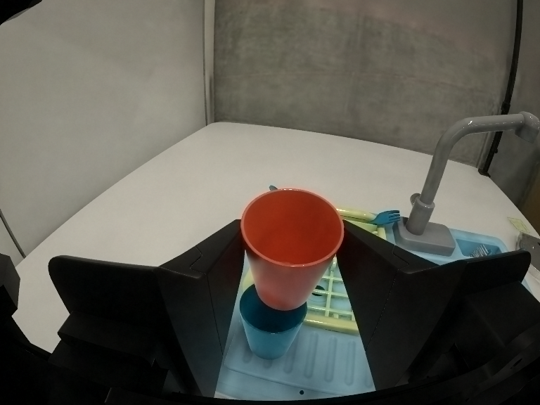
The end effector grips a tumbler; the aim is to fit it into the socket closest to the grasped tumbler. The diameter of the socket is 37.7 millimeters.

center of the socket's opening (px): (273, 304)
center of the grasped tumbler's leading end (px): (283, 285)
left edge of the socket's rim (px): (241, 300)
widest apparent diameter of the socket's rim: 64 px
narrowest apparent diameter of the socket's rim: 51 px
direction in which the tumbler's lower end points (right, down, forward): [-0.03, 0.72, 0.69]
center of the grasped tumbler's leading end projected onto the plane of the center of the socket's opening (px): (281, 303)
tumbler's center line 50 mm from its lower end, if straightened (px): (293, 211)

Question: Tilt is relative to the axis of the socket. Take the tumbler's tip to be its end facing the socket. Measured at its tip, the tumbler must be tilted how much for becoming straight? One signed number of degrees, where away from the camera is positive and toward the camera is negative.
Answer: -11°

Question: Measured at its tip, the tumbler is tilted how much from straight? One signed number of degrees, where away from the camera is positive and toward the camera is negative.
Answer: +11°

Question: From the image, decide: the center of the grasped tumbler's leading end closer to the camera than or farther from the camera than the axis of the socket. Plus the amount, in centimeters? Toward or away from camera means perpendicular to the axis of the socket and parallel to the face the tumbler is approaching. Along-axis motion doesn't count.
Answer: farther, 0.2 cm
